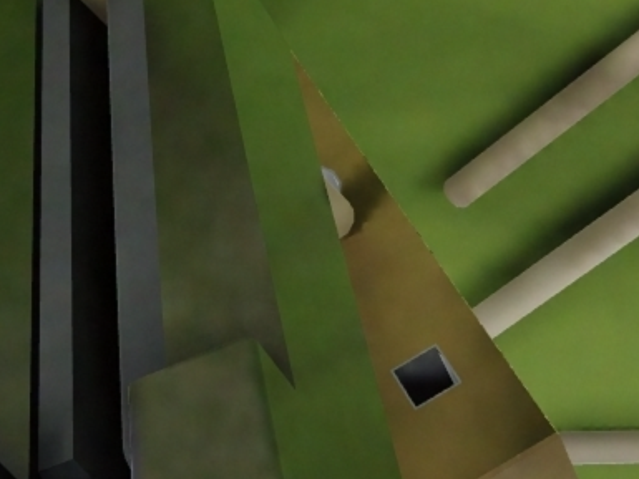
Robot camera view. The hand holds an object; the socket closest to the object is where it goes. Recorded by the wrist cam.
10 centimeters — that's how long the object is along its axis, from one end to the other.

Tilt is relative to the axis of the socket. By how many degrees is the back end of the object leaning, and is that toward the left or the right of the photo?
9°, toward the left.
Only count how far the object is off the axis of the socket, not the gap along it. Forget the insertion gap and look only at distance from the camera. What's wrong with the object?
Too close to the camera.
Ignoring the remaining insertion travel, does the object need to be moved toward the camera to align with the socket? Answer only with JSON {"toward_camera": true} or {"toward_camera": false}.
{"toward_camera": false}
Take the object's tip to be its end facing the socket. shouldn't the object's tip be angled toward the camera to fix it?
yes
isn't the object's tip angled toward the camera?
no
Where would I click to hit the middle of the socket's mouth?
(308, 193)
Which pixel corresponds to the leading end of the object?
(333, 221)
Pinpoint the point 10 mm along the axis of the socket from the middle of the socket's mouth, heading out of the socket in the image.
(272, 126)
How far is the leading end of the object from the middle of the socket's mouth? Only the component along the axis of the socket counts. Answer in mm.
1 mm
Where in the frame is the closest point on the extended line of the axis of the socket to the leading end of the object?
(305, 189)
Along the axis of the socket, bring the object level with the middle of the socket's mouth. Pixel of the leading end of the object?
(336, 225)
